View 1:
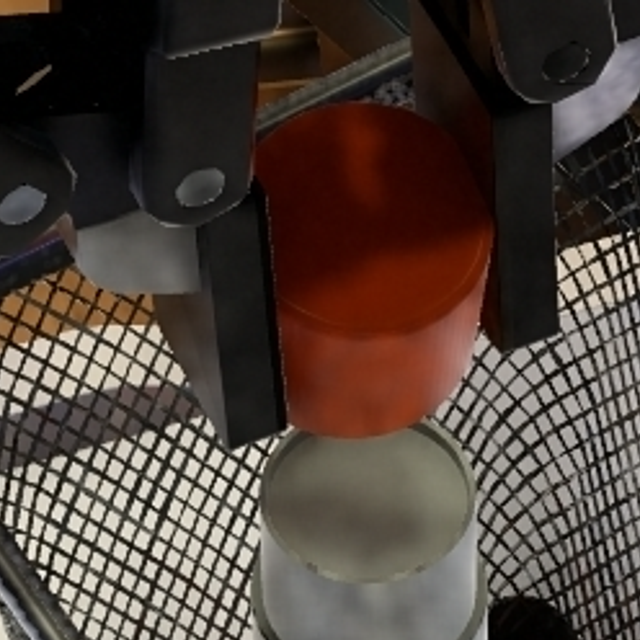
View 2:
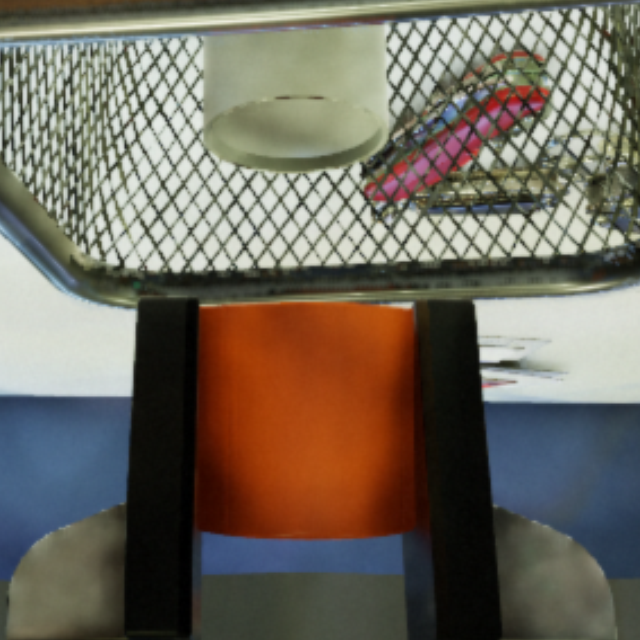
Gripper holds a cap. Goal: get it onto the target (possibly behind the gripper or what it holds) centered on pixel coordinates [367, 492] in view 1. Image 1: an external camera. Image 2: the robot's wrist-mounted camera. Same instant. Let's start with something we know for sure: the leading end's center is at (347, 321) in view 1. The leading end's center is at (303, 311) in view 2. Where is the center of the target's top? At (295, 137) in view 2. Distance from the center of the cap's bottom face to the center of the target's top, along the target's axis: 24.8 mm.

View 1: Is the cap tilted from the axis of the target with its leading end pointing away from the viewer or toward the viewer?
away
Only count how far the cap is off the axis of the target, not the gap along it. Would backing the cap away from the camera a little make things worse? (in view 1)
Yes
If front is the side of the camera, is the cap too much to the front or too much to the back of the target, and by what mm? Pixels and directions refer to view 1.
Too much to the back, 5.1 mm.
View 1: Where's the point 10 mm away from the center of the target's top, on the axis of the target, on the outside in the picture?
(366, 440)
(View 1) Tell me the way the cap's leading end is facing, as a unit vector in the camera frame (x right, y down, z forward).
[-0.05, 0.38, 0.92]
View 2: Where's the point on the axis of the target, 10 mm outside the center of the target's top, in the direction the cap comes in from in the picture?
(296, 210)
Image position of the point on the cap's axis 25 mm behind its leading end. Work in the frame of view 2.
(302, 525)
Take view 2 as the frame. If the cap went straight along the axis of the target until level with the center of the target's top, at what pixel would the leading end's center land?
(299, 119)
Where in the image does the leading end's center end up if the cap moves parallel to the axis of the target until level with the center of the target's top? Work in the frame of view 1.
(350, 455)
